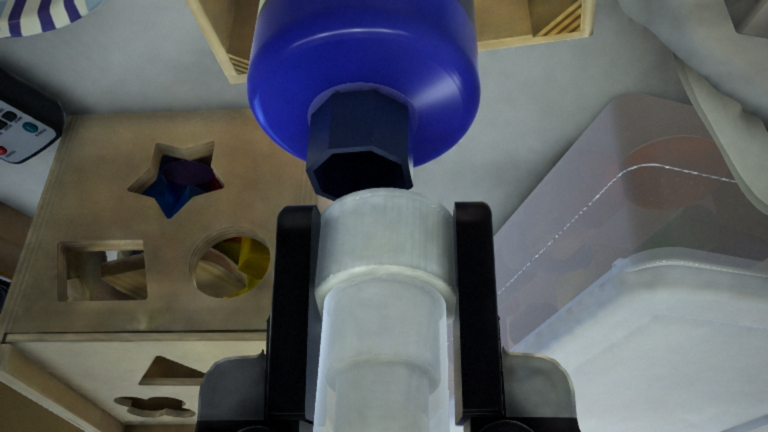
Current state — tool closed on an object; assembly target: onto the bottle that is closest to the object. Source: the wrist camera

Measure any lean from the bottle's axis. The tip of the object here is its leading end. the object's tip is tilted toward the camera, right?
no
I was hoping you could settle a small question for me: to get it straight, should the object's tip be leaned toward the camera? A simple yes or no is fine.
Yes
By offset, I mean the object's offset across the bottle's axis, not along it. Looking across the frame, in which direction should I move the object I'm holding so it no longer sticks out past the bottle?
To the left.
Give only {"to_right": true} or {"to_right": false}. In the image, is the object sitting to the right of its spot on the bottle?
{"to_right": true}
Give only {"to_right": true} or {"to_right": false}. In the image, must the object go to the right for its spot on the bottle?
{"to_right": false}
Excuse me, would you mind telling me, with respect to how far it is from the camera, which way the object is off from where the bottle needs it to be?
Too far from the camera
